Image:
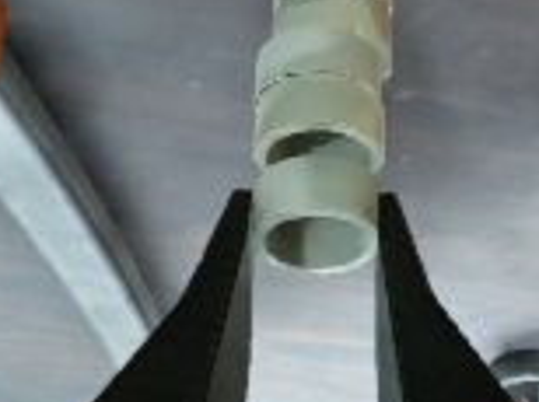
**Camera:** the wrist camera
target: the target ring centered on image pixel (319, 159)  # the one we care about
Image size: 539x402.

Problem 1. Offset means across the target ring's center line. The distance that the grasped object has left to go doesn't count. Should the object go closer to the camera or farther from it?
Closer

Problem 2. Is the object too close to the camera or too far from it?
Too far

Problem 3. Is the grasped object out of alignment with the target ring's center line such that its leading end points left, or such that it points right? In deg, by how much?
0 deg

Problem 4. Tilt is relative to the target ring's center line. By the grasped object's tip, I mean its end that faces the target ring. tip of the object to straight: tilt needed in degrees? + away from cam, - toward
-3°

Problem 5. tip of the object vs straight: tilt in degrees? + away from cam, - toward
+3°
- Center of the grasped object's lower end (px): (318, 190)
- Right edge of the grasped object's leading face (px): (380, 191)
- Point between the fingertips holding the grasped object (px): (317, 256)
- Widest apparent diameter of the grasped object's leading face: 126 px
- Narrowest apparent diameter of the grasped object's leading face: 69 px
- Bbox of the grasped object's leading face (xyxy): [254, 153, 380, 222]
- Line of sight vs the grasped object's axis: 57 deg
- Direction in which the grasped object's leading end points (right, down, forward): [-0.03, -0.81, 0.58]
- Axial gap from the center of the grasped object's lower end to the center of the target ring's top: 1.3 mm
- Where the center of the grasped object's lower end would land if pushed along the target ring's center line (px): (318, 183)
